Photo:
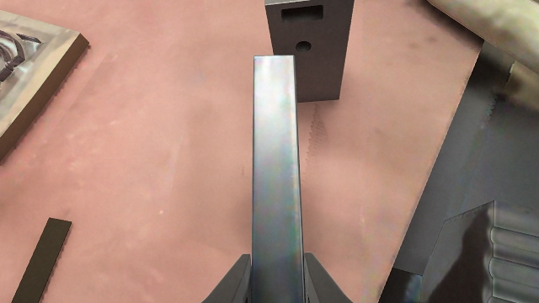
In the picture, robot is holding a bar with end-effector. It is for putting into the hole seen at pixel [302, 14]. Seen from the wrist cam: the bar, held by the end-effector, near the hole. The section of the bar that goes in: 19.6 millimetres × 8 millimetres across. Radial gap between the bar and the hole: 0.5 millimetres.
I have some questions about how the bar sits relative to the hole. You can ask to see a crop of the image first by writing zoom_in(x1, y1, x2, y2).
zoom_in(130, 0, 410, 280)
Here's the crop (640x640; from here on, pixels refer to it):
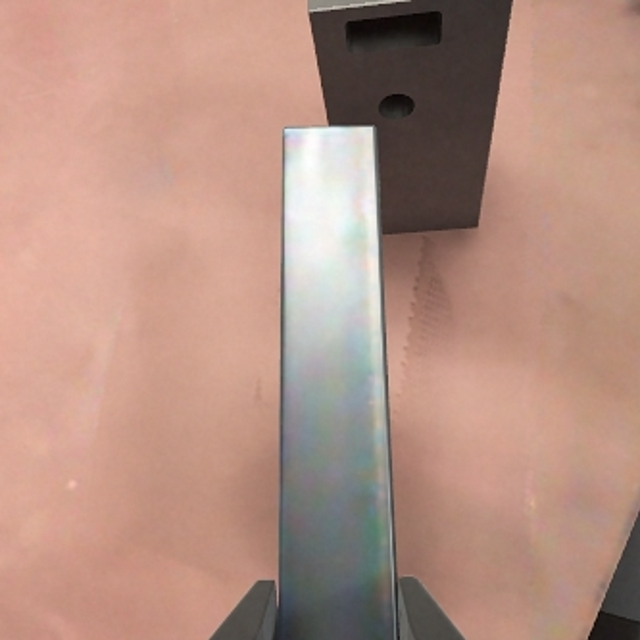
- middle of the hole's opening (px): (393, 33)
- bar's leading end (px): (329, 135)
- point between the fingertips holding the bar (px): (337, 608)
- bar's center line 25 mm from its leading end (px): (331, 241)
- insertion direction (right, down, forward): [-0.01, -0.92, 0.38]
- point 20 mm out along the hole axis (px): (398, 105)
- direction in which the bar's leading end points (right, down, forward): [-0.01, -0.95, 0.32]
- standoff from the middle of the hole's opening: 23.3 mm
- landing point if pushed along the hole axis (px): (328, 51)
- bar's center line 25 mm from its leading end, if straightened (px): (331, 237)

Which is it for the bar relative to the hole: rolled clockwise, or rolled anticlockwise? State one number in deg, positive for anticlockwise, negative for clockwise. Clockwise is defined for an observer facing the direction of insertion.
-7

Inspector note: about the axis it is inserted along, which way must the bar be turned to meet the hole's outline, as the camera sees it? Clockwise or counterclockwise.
counterclockwise

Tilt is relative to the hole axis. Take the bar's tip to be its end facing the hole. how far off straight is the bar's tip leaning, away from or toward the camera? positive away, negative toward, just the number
-4°

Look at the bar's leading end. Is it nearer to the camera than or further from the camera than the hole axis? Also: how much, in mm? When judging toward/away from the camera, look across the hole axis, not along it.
further, 3.6 mm
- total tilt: 4°
